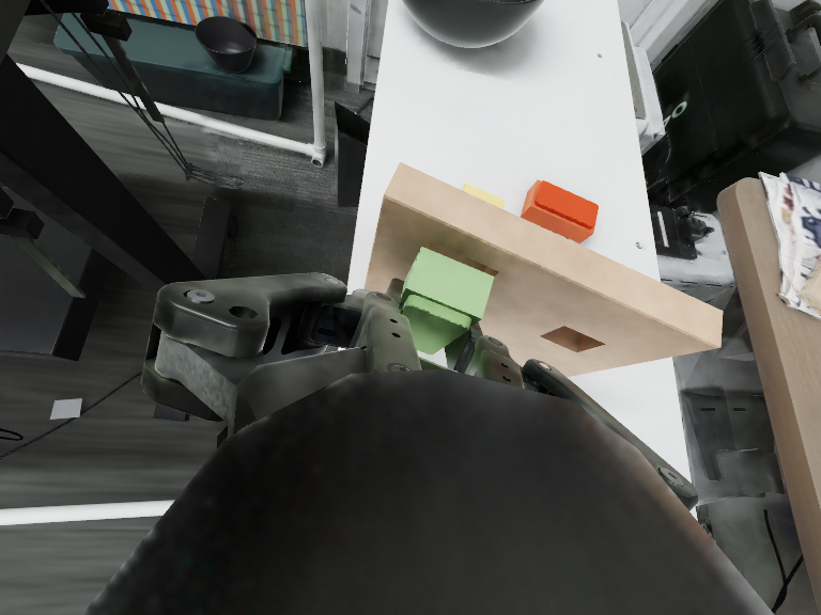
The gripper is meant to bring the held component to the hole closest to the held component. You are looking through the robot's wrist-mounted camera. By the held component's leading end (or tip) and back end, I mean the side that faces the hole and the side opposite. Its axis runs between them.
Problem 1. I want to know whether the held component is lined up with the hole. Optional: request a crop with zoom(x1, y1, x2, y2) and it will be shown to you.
zoom(320, 140, 550, 370)
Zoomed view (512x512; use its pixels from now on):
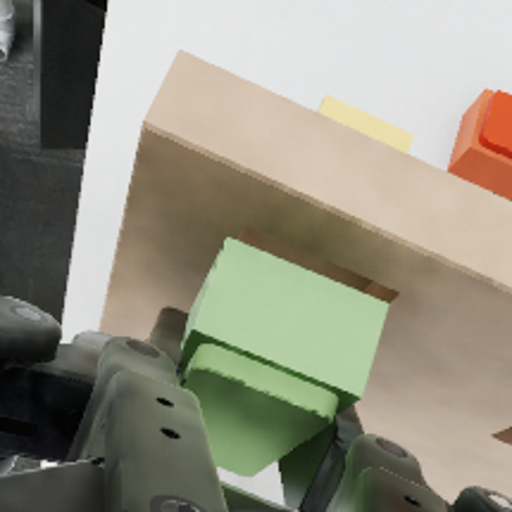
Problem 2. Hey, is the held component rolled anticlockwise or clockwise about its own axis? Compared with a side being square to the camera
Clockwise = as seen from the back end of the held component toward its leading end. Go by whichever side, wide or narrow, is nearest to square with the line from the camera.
Clockwise
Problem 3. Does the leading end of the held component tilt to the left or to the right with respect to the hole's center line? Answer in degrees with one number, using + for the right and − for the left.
-2
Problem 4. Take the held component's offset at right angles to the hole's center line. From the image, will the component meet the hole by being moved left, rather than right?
No
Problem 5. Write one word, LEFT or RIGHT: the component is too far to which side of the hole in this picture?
LEFT
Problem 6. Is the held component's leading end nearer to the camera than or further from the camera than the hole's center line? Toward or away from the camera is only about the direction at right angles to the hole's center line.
Nearer
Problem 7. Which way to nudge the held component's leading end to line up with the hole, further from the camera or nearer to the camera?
Further
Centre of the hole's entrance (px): (275, 319)
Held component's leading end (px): (261, 332)
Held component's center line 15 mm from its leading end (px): (239, 393)
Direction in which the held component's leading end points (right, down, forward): [0.32, -0.88, 0.35]
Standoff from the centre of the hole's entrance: 8.8 mm
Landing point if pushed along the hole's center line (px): (274, 298)
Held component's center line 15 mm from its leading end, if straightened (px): (237, 392)
